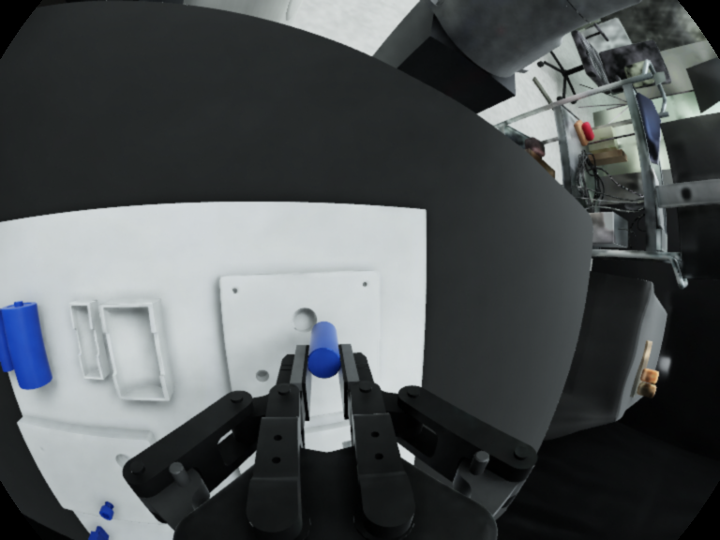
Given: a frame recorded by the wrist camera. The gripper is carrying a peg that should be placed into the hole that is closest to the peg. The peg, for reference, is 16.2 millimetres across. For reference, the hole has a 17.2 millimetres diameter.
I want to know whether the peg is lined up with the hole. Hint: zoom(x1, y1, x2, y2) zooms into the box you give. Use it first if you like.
zoom(270, 260, 400, 390)
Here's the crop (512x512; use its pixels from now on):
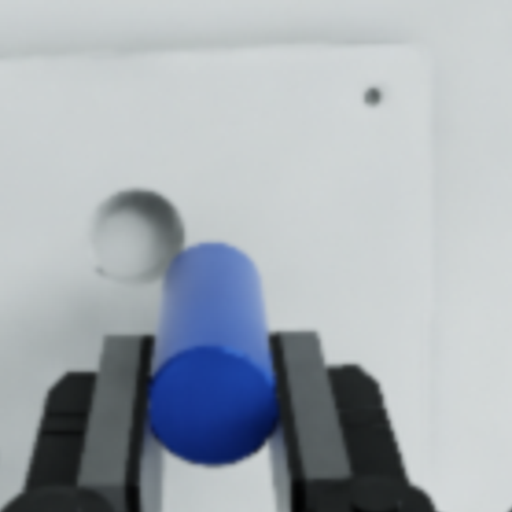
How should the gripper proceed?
Swing the peg's back end 15.3° right, pivoting on its leading end. Shift the peg 9.1 mm left and 5.2 mm up in the image. Then guide it straight in.
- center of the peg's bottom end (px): x=212, y=289
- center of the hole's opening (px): x=135, y=238
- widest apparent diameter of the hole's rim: 99 px
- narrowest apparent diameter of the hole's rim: 94 px
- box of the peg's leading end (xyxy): [162, 241, 262, 336]
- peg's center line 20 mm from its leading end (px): x=212, y=330
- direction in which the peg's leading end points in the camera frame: [-0.12, -0.08, 0.99]
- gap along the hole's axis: 16.8 mm
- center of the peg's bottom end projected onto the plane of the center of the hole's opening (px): x=187, y=263
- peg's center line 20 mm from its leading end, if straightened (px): x=248, y=326
